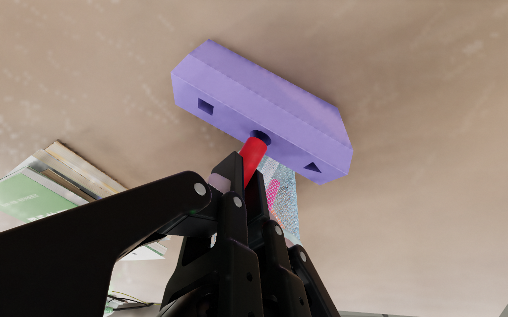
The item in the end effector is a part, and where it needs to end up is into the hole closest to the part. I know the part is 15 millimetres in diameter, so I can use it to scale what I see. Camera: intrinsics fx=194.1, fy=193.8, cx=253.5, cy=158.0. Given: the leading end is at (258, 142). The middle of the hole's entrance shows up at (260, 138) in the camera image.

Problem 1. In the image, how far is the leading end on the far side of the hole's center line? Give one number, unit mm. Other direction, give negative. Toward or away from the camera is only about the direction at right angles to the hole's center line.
-2
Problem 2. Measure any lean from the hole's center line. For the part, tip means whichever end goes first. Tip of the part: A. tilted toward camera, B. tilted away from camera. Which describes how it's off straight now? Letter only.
A
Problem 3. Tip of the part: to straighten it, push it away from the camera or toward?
Away
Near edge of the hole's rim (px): (263, 132)
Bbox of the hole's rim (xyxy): [249, 130, 271, 145]
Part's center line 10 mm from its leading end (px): (251, 154)
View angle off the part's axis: 65 deg
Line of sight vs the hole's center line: 58 deg
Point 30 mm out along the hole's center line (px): (241, 174)
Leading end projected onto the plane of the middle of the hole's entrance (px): (261, 136)
